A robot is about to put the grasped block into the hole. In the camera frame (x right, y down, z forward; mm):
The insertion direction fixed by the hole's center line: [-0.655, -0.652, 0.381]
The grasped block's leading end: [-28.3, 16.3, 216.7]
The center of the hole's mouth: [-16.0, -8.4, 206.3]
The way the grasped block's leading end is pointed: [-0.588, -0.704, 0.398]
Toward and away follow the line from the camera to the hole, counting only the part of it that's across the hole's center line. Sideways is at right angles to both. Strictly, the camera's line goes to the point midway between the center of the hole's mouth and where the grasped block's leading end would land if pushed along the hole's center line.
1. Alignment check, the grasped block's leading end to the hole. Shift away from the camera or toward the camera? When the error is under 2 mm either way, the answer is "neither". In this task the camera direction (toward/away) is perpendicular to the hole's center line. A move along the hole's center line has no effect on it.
Toward
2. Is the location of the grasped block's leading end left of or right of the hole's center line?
Left
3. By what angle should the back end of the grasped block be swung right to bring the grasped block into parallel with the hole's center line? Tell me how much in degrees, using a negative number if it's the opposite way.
5
